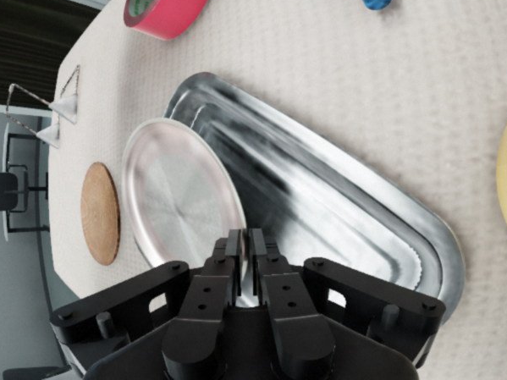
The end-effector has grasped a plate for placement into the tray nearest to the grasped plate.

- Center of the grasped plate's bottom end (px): (178, 213)
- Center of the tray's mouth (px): (233, 247)
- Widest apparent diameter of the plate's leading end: 144 px
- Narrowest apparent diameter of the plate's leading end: 84 px
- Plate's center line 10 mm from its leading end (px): (168, 217)
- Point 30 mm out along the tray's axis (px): (202, 255)
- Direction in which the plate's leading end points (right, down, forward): [0.58, -0.23, 0.78]
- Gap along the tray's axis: 14 mm
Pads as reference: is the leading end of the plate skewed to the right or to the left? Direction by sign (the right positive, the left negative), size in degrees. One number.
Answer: 37
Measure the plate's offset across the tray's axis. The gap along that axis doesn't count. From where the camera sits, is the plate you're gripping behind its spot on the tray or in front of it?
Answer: Behind
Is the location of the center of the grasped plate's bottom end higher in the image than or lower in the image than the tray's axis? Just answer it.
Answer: Higher
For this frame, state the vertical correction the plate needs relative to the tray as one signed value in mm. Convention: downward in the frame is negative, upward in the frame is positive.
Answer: -31 mm
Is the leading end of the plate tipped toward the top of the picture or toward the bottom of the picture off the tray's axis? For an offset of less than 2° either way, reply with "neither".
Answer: Up
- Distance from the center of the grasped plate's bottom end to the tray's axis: 47 mm
